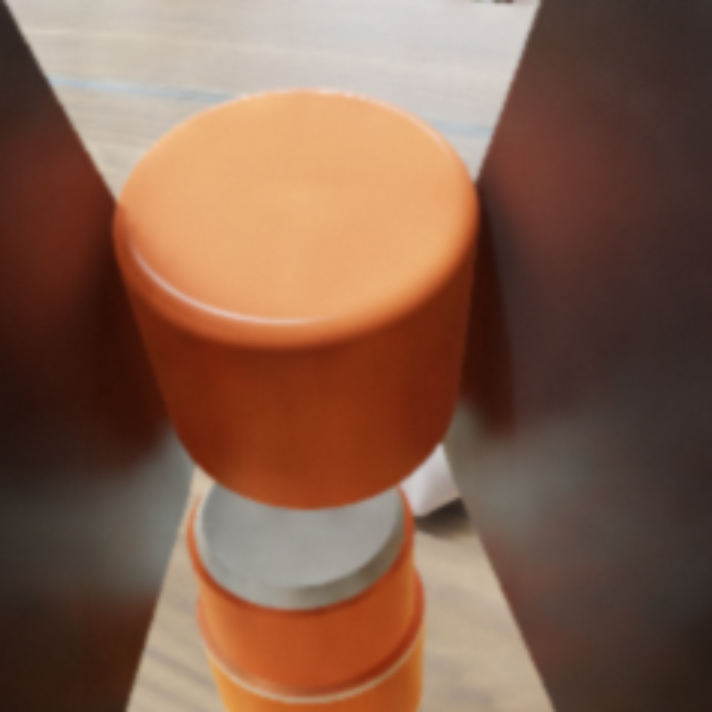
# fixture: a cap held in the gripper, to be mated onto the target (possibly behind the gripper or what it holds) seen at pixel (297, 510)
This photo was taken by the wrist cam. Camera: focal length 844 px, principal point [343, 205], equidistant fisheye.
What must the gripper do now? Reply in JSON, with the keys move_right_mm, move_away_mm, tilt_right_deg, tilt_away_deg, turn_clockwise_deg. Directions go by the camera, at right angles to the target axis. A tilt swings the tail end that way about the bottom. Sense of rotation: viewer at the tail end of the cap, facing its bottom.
{"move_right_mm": -2.8, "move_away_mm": -0.1, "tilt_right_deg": 1, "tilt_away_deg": 16, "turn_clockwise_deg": 0}
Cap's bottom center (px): [311, 379]
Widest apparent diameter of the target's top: 213 px
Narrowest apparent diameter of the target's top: 155 px
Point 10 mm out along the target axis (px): [289, 443]
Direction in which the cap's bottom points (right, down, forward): [0.03, 0.72, 0.69]
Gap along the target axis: 17.8 mm
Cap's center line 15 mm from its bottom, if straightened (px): [299, 240]
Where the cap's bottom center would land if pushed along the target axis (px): [324, 506]
